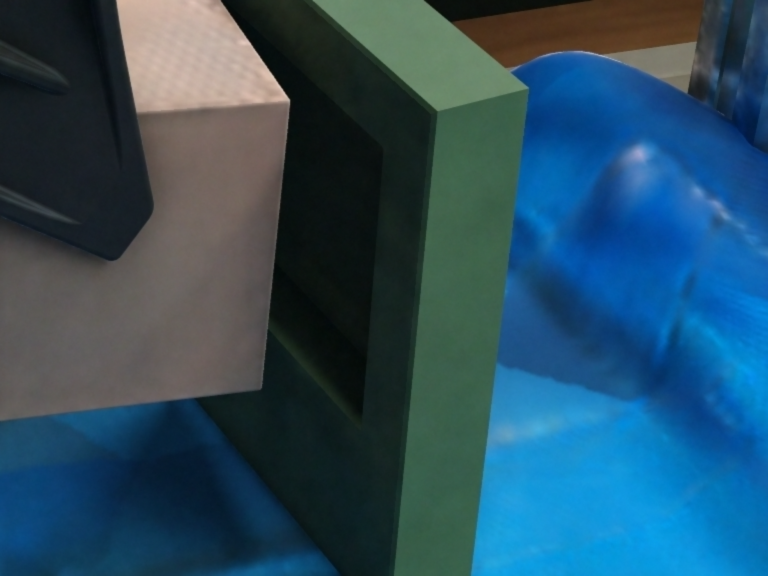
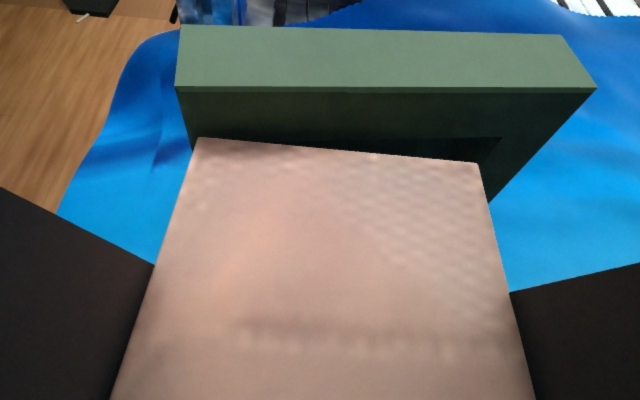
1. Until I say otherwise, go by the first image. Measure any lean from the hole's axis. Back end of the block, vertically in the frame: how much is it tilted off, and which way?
9°, up

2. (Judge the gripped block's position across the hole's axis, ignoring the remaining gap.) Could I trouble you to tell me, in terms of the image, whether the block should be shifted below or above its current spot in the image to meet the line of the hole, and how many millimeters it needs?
Below, 10.5 mm

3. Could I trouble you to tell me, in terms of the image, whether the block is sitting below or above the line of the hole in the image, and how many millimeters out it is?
Above, 10.5 mm

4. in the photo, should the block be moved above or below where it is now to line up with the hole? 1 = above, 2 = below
2

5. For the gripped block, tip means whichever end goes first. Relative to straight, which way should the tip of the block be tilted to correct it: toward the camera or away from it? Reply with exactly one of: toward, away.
away

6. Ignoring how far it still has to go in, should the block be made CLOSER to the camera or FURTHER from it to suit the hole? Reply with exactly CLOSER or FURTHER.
CLOSER

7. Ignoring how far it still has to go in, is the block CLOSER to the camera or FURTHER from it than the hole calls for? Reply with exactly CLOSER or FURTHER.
FURTHER
